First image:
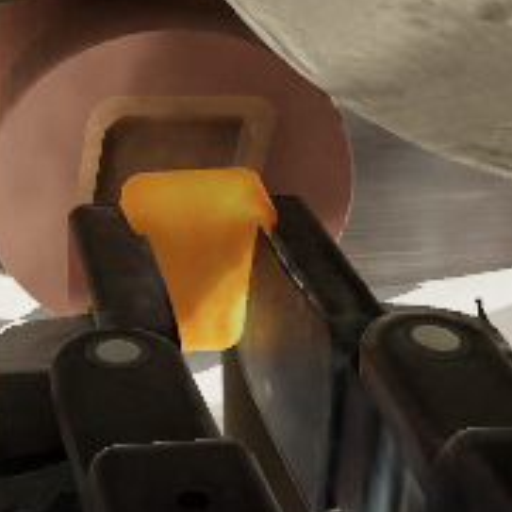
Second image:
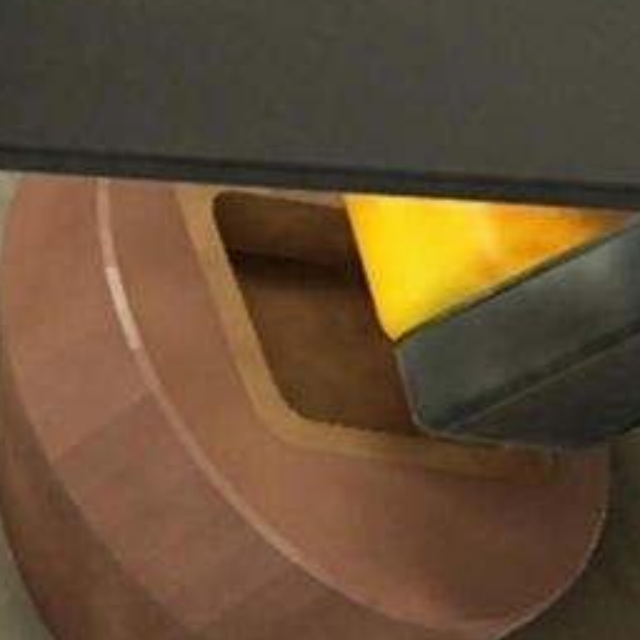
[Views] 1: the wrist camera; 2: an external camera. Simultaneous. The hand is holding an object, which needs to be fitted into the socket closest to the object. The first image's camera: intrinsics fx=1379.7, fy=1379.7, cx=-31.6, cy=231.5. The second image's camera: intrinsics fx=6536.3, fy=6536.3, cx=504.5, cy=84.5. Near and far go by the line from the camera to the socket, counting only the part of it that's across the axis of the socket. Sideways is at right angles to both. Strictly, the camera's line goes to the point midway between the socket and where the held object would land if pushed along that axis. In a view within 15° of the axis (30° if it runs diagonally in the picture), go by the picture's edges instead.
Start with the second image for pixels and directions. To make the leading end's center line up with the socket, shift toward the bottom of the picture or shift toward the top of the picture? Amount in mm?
up, 0.7 mm

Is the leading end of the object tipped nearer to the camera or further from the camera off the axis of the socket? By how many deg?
further, 5.9°

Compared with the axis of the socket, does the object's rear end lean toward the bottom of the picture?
yes

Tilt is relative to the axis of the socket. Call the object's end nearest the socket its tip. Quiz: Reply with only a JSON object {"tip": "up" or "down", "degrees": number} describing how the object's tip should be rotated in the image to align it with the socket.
{"tip": "down", "degrees": 2.7}
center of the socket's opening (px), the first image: (166, 197)
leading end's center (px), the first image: (176, 232)
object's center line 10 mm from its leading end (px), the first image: (190, 283)
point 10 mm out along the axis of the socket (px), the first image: (172, 239)
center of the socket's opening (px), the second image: (365, 321)
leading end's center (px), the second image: (459, 267)
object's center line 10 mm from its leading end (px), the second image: (551, 211)
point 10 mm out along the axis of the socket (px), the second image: (459, 255)
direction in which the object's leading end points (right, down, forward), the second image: [-0.64, 0.41, 0.65]
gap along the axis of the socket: 9.2 mm
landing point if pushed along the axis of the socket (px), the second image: (372, 328)
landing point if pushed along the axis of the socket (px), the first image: (170, 193)

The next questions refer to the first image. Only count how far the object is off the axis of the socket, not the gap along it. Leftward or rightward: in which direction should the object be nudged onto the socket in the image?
Leftward

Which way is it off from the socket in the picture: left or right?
Right
